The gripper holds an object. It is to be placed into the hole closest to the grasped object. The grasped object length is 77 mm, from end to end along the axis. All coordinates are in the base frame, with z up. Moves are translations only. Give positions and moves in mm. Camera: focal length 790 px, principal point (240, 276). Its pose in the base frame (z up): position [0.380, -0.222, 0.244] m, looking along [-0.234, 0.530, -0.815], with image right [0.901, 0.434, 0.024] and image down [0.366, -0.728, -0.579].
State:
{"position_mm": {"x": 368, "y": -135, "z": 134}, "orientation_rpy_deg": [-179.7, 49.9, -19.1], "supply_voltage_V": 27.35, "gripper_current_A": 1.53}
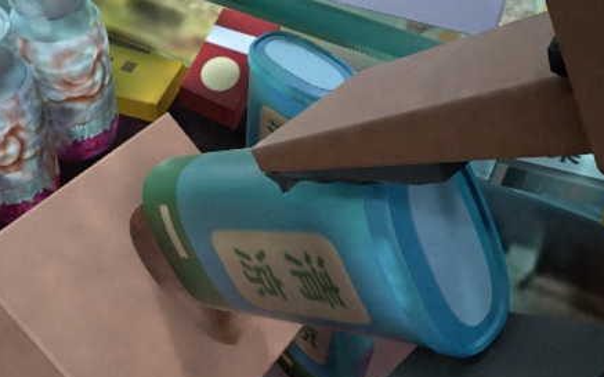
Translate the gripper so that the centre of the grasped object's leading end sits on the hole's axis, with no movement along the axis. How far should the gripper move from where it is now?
{"x": 6, "y": -2, "z": -4}
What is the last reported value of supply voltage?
27.35 V
